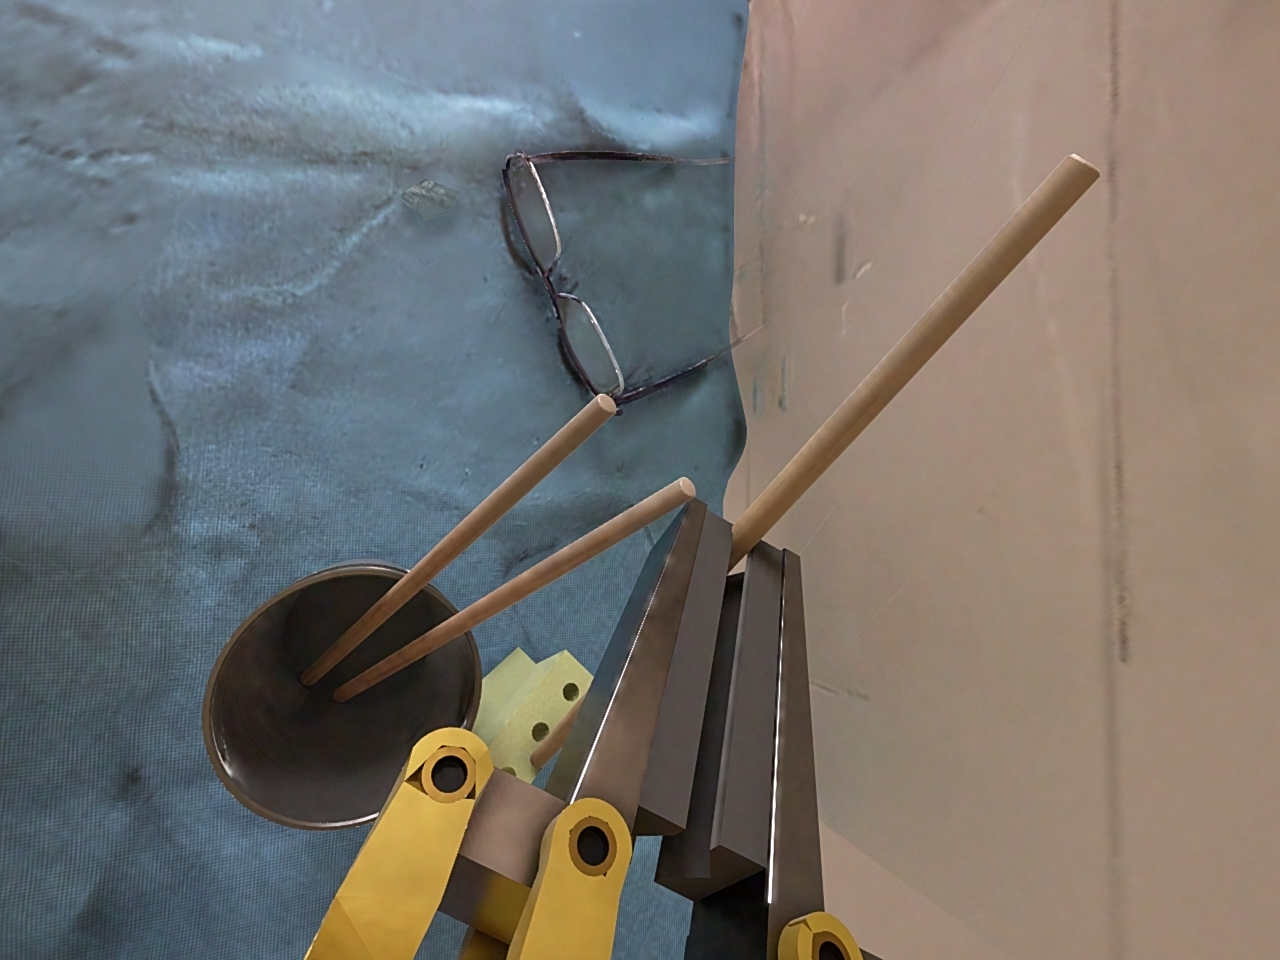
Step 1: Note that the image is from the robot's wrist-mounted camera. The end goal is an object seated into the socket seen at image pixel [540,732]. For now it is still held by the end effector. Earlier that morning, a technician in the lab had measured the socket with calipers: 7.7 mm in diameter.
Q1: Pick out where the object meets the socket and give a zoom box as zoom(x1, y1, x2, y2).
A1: zoom(470, 710, 590, 830)
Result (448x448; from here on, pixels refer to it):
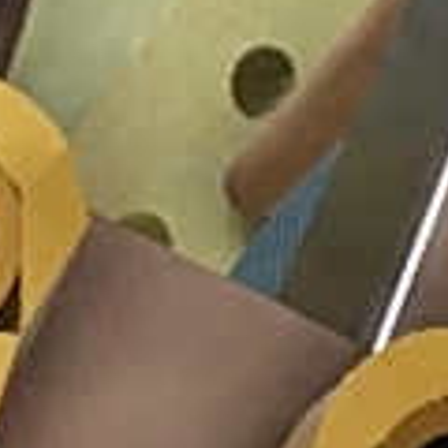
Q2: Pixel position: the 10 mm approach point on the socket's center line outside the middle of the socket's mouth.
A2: (297, 75)
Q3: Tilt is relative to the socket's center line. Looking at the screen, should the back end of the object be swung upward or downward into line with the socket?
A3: downward
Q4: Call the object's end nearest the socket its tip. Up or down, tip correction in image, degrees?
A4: Up 16°
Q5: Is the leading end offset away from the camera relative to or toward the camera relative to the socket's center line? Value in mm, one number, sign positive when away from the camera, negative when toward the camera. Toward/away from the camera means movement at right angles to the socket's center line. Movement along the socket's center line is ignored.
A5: -2.6
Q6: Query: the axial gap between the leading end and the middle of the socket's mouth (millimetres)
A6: 1.7
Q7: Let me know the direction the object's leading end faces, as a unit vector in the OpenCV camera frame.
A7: [-0.43, 0.65, 0.62]
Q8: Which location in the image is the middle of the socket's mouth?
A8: (263, 83)
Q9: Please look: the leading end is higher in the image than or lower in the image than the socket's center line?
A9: Lower
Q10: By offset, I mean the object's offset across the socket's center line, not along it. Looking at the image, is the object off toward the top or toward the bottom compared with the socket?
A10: It's off toward the bottom of the image.
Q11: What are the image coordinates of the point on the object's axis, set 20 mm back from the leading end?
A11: (319, 115)
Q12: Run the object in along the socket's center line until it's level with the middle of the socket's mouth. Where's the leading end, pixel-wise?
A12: (248, 186)
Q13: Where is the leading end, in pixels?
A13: (254, 185)
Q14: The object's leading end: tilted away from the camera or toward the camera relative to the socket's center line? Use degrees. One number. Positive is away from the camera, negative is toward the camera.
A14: -1
